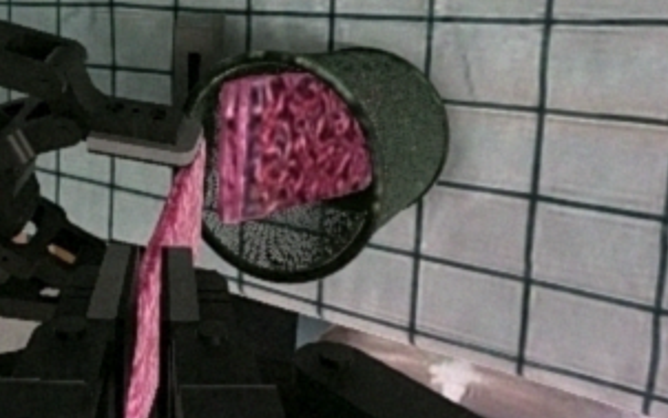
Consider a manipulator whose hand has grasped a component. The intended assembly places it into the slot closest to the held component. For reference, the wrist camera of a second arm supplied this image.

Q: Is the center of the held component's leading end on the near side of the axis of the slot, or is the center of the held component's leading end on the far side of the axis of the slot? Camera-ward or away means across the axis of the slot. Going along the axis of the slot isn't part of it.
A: Far side
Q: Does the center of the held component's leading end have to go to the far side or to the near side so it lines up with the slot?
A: Near side
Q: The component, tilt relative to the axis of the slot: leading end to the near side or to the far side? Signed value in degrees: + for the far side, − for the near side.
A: -15
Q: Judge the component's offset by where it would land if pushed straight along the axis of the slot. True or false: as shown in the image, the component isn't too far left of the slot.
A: True
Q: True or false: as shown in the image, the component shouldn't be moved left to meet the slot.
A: False
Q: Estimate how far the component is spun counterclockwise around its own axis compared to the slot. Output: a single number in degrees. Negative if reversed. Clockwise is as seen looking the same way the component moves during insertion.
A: -3
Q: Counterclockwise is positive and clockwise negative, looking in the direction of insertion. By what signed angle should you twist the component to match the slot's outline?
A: +3°
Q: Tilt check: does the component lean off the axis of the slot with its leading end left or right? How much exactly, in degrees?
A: Right, 12°
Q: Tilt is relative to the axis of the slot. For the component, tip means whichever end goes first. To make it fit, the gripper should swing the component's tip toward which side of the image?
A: Left
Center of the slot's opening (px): (192, 113)
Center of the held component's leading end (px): (197, 196)
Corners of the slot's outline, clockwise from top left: (187, 51), (201, 52), (197, 172), (184, 171)
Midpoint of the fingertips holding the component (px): (187, 216)
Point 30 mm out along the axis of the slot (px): (191, 132)
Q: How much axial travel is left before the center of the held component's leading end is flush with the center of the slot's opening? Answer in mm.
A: Hard to tell from this far: about 54 to 89 mm. A closer look would settle it.
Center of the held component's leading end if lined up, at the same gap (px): (190, 168)
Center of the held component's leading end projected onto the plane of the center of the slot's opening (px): (198, 136)
